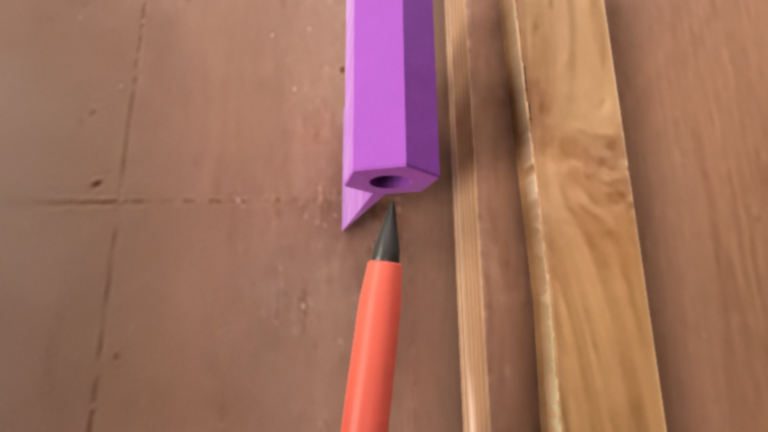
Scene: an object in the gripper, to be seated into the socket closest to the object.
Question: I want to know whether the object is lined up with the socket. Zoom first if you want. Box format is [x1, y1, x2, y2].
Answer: [280, 120, 520, 360]
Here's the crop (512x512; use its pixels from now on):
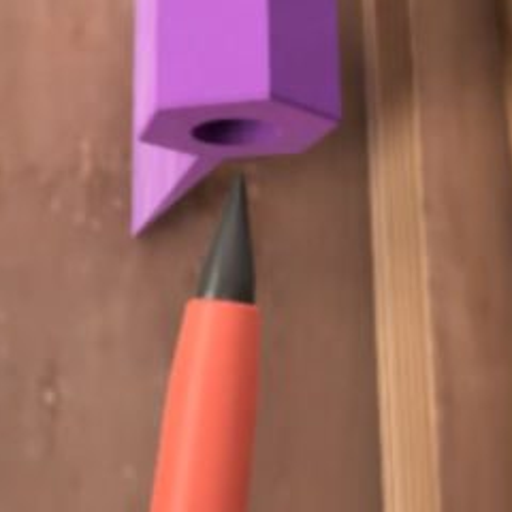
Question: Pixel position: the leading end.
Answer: (240, 172)
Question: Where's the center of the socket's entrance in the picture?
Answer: (235, 132)
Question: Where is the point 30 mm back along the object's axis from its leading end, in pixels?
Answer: (203, 476)
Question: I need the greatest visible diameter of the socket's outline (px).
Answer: 91 px
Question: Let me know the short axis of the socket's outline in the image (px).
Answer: 27 px
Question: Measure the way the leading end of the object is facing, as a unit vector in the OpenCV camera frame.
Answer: [0.12, -0.97, 0.22]
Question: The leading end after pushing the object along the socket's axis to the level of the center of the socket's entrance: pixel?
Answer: (239, 125)
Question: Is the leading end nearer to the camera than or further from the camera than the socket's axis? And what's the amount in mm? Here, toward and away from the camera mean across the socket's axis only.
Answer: nearer, 2.5 mm
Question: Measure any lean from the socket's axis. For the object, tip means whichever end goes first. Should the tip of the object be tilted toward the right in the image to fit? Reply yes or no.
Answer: no
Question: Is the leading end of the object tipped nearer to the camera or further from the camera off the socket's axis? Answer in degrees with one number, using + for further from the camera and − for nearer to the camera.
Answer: 1
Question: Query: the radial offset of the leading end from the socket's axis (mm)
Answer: 2.5 mm
